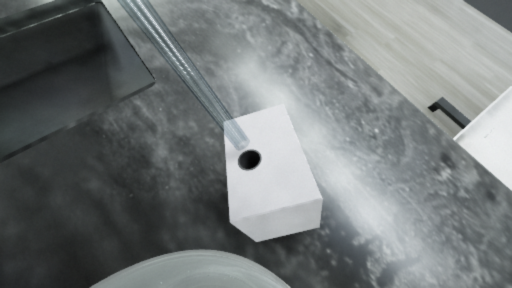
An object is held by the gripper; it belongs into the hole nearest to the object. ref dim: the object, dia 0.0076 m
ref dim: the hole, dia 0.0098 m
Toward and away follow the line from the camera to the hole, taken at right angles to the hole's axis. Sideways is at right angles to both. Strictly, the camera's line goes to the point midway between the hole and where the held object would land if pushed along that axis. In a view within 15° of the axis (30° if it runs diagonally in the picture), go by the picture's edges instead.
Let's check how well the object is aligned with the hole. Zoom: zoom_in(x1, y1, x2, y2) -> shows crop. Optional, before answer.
zoom_in(170, 100, 270, 200)
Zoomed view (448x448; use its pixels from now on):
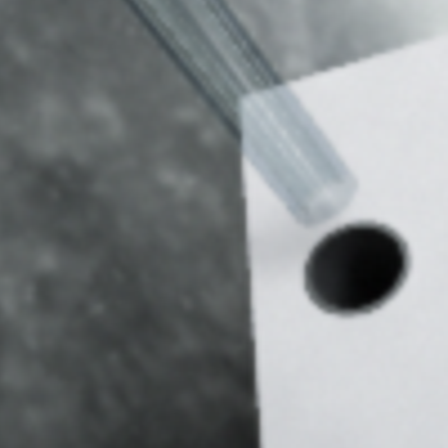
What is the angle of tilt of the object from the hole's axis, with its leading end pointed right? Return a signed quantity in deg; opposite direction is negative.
9
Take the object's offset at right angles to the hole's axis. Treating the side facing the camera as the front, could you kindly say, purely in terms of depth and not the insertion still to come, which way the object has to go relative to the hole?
Toward the front
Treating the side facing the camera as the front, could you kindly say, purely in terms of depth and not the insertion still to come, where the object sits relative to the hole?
Behind it
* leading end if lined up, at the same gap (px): [346, 246]
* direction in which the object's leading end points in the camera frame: [0.50, 0.71, 0.49]
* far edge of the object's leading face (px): [322, 186]
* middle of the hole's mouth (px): [356, 266]
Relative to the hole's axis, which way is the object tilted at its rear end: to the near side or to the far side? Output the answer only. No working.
far side
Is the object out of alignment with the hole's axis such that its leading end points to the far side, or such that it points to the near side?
near side
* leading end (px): [328, 201]
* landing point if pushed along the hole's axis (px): [339, 222]
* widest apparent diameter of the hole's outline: 96 px
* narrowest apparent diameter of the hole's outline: 77 px
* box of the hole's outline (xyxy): [310, 227, 403, 309]
